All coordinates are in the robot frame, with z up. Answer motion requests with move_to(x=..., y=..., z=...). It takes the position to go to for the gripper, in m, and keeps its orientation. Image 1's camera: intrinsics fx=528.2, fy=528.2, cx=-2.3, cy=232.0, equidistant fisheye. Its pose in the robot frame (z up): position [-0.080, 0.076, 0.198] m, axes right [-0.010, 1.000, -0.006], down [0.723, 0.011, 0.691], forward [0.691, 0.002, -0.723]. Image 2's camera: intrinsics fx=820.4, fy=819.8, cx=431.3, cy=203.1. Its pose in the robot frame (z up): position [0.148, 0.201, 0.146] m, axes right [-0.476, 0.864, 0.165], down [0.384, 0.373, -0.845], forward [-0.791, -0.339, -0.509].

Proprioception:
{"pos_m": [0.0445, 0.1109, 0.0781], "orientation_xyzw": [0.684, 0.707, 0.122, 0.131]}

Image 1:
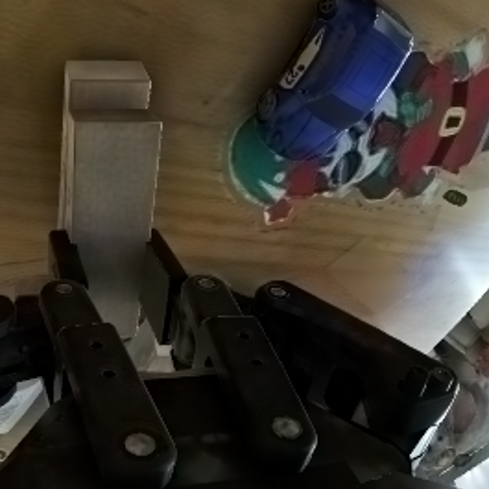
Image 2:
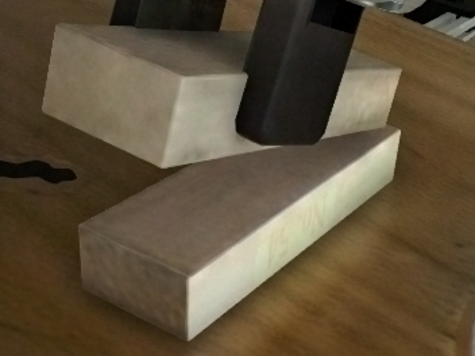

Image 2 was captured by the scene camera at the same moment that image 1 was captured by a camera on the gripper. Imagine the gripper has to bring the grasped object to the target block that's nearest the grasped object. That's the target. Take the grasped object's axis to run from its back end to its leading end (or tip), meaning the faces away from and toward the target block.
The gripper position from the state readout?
[0.0445, 0.1109, 0.0781]
